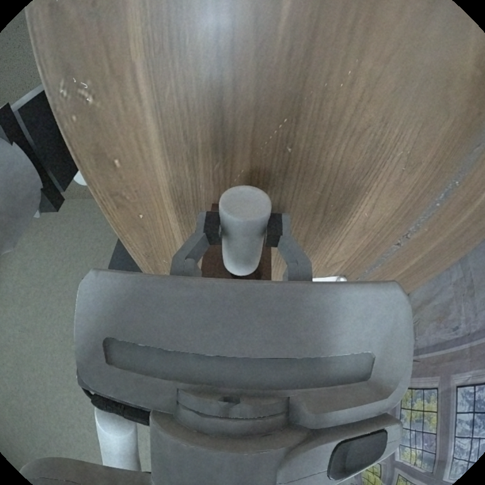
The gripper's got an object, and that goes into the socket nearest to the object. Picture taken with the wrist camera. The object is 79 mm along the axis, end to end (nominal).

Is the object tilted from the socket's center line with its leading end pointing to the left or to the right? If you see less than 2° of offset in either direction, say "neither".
neither
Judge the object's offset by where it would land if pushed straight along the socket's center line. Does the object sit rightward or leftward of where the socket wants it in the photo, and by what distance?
Leftward, 6 mm
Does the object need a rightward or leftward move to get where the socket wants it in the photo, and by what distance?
Rightward, 6 mm
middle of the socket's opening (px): [246, 269]
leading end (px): [241, 261]
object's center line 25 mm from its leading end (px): [242, 247]
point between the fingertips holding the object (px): [244, 214]
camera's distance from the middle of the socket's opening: 21.2 cm
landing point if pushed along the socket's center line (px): [240, 269]
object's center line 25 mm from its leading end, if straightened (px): [242, 246]
